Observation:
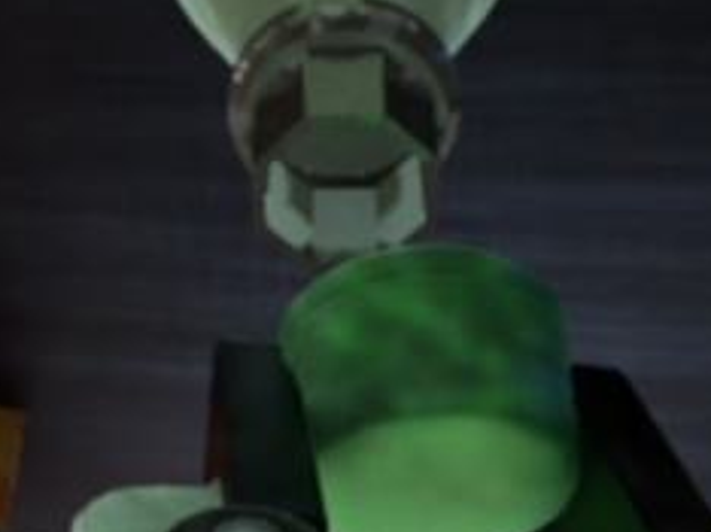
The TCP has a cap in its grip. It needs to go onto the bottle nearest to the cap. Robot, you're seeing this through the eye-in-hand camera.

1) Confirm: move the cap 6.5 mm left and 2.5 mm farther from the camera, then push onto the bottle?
No. Tilt the cap's rear end 18 degrees closer to the camera, pivoting on its leading end. Then make that move, and guide it straight on.
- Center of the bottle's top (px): [345, 196]
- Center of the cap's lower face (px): [419, 321]
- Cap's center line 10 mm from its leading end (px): [427, 413]
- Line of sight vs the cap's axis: 54 degrees
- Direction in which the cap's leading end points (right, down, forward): [0.01, -0.83, 0.55]

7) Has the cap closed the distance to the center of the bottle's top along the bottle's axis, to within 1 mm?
No
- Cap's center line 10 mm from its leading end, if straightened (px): [424, 389]
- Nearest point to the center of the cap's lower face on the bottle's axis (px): [349, 347]
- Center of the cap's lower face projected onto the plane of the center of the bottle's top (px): [407, 171]
